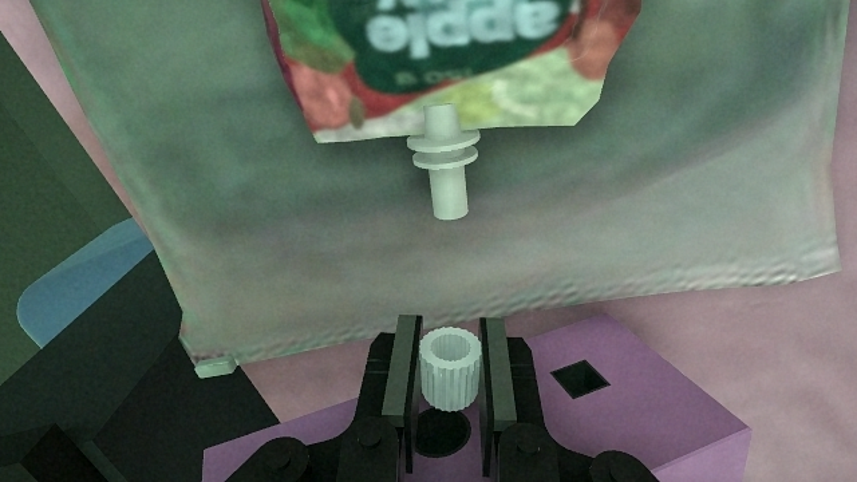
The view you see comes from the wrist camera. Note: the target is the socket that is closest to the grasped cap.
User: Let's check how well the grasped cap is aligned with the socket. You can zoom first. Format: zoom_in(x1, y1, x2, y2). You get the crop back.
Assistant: zoom_in(380, 302, 560, 482)
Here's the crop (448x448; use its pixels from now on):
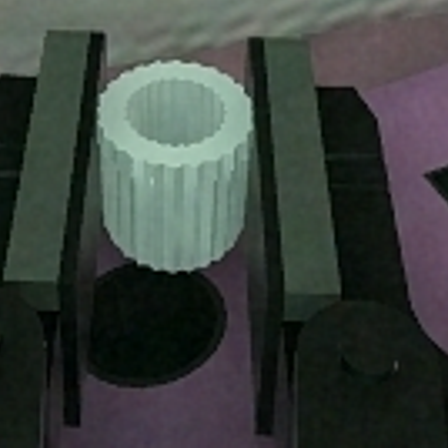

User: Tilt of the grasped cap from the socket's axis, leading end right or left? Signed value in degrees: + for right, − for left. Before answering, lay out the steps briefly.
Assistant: Leading end at (173, 226)
10 mm back along its center line: (174, 160)
If it were straight, that would be at (163, 158)
The difference has a component of 10.6 px right
At about 9.0 px/mm, that's 10.6 / 9.0 = 1.2 mm
Its rear end leans asin(1.2 / 10) = 7° that way, so its leading end points left
=> -7

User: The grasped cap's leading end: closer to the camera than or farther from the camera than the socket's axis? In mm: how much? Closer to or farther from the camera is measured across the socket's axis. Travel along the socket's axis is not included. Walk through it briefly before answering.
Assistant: Leading end at (173, 226), socket at (145, 320)
Gap along the axis ≈ 14.7 mm
Pushed straight in, it lands at (186, 318)
Its miss has a component of 4.9 px closer to the camera
Scale that way ≈ 6.45 px/mm
Offset = 4.9 / 6.45 = 0.8 mm
=> Closer, 0.8 mm
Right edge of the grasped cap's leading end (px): (240, 220)
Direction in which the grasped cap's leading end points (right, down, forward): [0.01, 0.87, 0.49]
